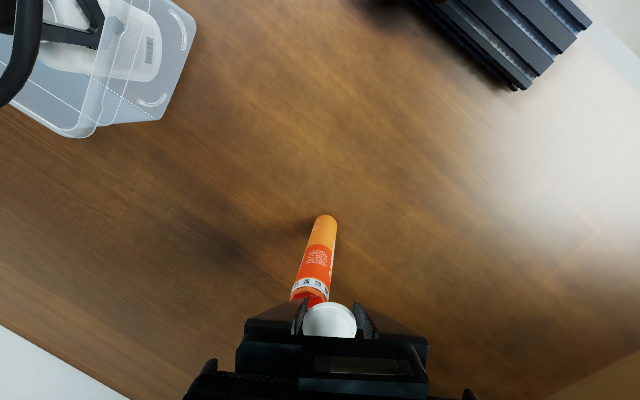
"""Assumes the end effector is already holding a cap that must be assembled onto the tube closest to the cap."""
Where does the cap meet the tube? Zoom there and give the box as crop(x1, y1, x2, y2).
crop(270, 240, 410, 380)
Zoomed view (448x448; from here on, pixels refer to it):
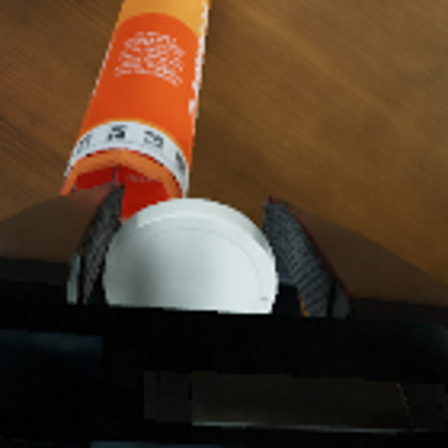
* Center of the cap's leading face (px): (189, 267)
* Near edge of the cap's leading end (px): (202, 198)
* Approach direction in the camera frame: [0.12, -0.33, 0.94]
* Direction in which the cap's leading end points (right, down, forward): [0.04, -0.29, 0.96]

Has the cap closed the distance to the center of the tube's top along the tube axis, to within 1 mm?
No
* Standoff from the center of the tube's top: 11.5 mm
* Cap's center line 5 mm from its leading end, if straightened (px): (187, 287)
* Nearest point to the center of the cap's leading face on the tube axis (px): (110, 253)
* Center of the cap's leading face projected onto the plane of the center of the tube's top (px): (194, 225)

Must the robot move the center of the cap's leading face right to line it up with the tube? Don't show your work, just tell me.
No

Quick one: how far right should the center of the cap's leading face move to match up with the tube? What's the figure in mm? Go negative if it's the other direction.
-16.2

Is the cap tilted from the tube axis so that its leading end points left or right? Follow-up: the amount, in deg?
Left, 4°

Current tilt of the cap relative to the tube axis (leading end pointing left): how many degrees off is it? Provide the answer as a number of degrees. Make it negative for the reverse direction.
4
